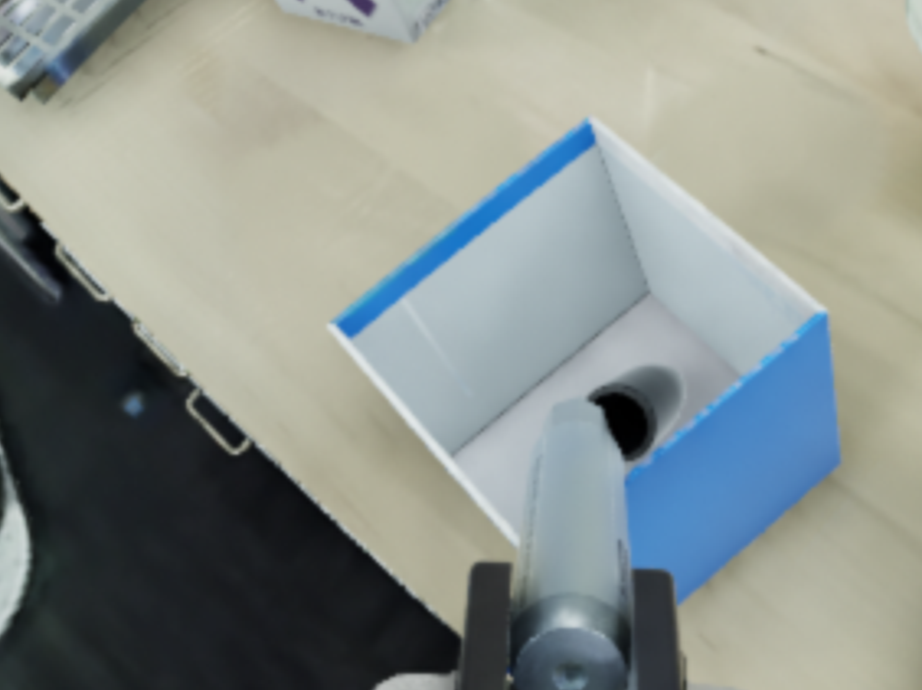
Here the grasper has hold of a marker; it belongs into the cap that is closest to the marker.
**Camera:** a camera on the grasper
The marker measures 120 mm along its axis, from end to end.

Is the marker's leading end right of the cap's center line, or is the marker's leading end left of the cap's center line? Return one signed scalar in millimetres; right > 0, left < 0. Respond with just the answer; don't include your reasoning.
1

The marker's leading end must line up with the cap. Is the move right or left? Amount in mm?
Left, 1 mm

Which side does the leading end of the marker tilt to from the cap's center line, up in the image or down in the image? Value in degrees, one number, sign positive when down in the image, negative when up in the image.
-5

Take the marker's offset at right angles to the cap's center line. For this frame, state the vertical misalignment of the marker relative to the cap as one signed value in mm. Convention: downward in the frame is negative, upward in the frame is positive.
+8 mm

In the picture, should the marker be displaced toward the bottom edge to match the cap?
Yes

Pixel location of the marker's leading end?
(576, 428)

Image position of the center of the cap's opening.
(616, 424)

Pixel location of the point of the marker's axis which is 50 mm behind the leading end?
(573, 508)

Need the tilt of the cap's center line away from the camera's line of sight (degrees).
22 deg

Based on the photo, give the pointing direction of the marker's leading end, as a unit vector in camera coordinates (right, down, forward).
[-0.05, -0.34, 0.94]

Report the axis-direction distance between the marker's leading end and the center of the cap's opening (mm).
36 mm

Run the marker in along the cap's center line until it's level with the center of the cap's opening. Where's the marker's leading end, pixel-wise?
(620, 397)

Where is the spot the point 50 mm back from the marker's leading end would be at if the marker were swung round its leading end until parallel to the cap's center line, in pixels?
(496, 485)

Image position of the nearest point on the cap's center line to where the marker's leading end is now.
(572, 458)
